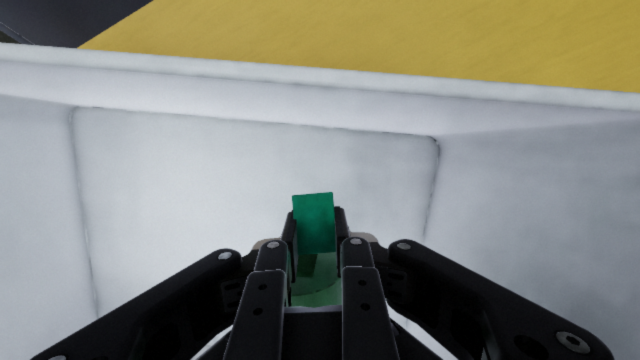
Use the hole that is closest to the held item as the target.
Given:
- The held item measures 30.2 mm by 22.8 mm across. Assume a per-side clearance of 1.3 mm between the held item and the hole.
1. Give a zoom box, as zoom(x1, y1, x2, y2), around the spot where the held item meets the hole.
zoom(240, 180, 380, 320)
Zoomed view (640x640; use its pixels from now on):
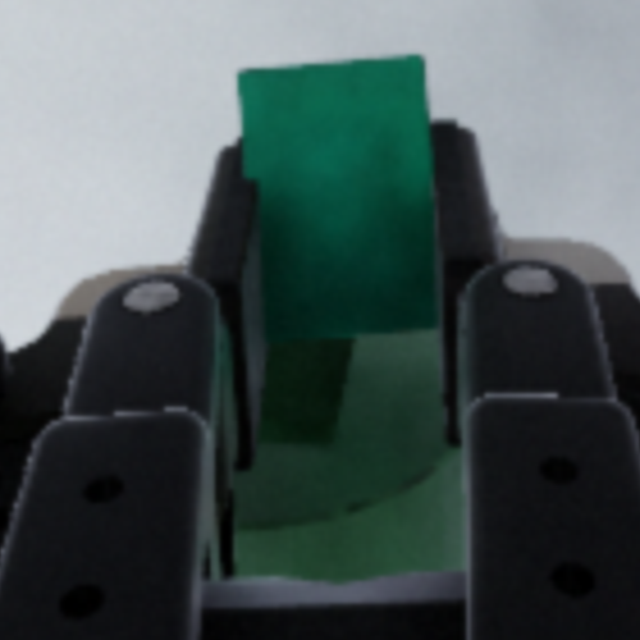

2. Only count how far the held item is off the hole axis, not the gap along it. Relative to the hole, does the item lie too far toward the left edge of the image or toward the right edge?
It lies too far toward the right edge.

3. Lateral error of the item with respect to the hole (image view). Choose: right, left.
Right

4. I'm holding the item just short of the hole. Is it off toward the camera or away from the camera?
It's off toward the camera.

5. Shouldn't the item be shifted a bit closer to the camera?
No

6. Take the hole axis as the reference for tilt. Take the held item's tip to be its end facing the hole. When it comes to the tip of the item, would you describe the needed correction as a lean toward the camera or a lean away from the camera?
Away

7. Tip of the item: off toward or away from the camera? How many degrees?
Toward, 17°

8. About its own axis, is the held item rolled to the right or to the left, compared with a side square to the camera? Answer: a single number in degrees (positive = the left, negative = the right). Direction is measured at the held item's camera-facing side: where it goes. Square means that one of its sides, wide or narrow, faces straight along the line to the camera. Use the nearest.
2

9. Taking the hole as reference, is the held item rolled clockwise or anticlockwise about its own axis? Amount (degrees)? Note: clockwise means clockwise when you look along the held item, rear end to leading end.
6 deg anticlockwise
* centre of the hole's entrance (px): (256,367)
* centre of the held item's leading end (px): (356,309)
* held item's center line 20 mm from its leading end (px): (343,157)
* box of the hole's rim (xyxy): [129, 305, 360, 446]
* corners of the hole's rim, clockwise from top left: (196,305), (360,313), (332,446), (129,433)
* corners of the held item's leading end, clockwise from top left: (281,293), (436,280), (448,329), (257,345)
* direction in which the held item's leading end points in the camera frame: [0.09, 0.99, -0.07]

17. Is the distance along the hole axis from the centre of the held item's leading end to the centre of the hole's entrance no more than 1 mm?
no
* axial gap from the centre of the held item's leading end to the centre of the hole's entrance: 11 mm
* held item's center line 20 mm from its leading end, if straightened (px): (355,166)
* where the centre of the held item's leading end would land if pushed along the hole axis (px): (356,385)
